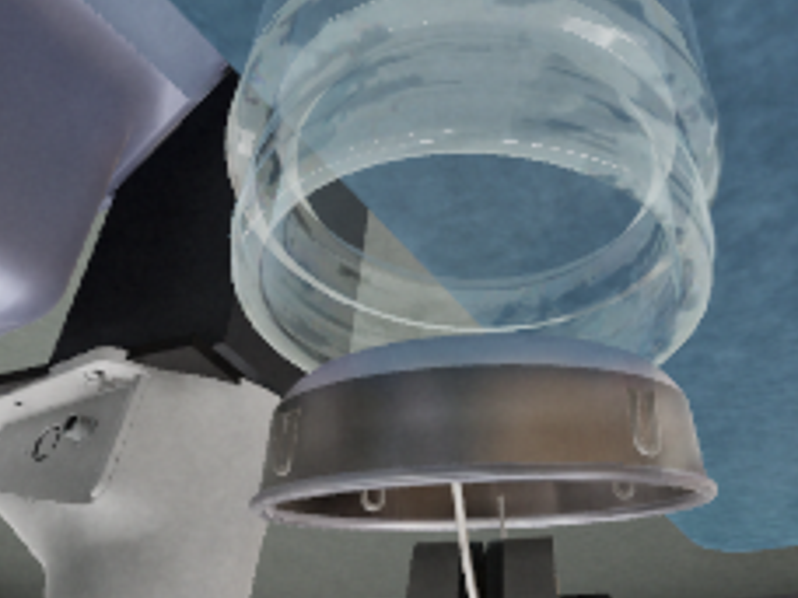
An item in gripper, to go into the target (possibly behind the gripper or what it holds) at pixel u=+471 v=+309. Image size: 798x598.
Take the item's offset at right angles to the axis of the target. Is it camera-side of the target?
No.
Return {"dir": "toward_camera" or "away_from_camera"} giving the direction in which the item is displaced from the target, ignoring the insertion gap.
{"dir": "away_from_camera"}
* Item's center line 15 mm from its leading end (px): [483, 510]
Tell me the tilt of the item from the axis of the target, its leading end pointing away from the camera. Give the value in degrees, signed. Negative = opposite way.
-15
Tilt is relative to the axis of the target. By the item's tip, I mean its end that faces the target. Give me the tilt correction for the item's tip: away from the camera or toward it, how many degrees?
Away from the camera, 15°
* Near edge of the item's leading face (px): [485, 325]
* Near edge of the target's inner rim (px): [474, 155]
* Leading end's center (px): [479, 382]
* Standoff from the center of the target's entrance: 9.1 mm
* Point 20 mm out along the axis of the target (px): [467, 457]
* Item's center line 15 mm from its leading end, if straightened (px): [477, 501]
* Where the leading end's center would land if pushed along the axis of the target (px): [480, 320]
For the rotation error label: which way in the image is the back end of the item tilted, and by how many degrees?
Right, 3°
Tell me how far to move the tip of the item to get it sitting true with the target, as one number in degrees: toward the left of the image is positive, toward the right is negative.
-3°
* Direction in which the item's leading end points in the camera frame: [-0.03, -0.94, 0.35]
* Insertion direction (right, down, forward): [0.02, -0.81, 0.58]
